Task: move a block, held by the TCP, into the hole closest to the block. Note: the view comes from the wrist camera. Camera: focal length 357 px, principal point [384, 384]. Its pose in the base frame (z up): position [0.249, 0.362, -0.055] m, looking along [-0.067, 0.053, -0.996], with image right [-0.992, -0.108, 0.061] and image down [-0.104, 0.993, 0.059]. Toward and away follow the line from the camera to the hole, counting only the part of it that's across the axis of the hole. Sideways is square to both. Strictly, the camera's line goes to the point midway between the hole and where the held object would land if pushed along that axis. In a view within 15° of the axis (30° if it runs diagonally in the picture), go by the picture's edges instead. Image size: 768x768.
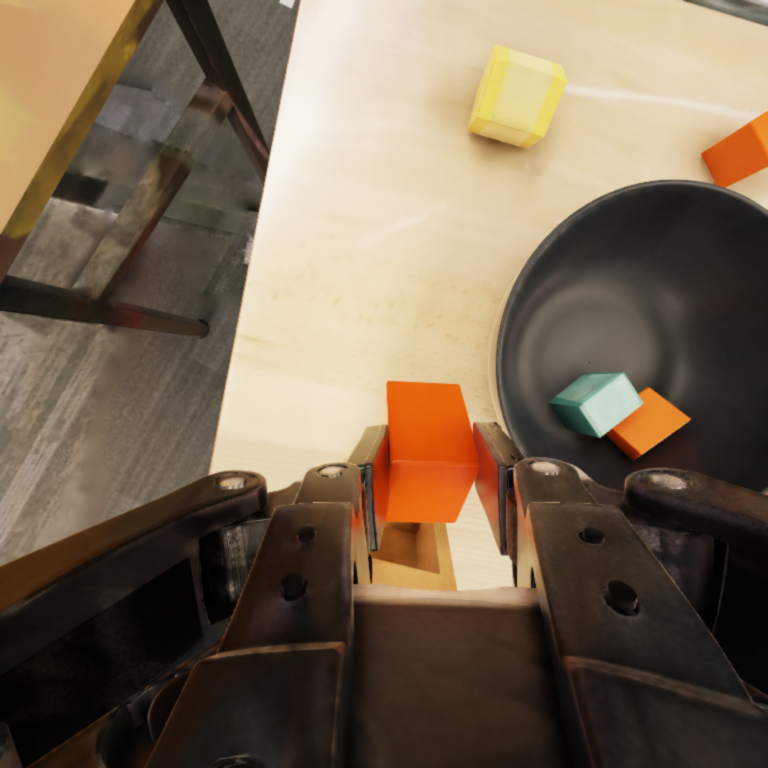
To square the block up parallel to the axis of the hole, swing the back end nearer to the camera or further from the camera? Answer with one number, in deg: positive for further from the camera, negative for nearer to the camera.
+21
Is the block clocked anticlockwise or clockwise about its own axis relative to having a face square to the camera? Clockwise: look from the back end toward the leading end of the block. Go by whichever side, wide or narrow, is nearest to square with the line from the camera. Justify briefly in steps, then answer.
Across its leading end, its midline runs from [379, 478] to [448, 480]
Square to the camera, that would run from [380, 469] to [448, 489]
So it's rolled about 17° anticlockwise
Answer: anticlockwise
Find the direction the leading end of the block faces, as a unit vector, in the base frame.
[-0.04, 0.78, -0.63]
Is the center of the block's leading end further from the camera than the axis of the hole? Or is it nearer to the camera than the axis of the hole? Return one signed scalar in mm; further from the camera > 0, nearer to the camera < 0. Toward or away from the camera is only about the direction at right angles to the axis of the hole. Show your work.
Leading end at [414, 479], hole at [402, 526]
Gap along the axis ≈ 26.0 mm
Pushed straight in, it lands at [393, 525]
Its miss has a component of 3.4 px nearer to the camera
Scale that way ≈ 1.68 px/mm
Offset = 3.4 / 1.68 = 2.0 mm
Answer: -2.0
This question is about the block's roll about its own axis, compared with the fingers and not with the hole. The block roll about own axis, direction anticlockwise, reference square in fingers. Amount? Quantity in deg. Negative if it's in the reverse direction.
+5
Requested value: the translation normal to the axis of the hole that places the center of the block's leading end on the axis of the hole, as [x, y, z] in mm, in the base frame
[-4.0, 0.5, -0.8]
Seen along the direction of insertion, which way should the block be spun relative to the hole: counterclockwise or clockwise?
It should be spun clockwise.
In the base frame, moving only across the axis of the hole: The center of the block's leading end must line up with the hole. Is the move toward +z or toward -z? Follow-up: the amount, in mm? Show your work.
Move to the right ≈ 3.6 mm, along [-0.92, 0.29, 0.27]
Move further from the camera ≈ 2.0 mm, along [-0.35, -0.29, -0.89]
z: 3.6 × 0.27 + 2.0 × -0.89 = -0.8 mm
Answer: -z, 0.8 mm
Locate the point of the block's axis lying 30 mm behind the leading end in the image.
[426, 429]
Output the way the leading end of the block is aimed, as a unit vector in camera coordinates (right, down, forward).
[-0.08, 0.74, 0.67]
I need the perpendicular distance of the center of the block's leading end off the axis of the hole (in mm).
4.1 mm
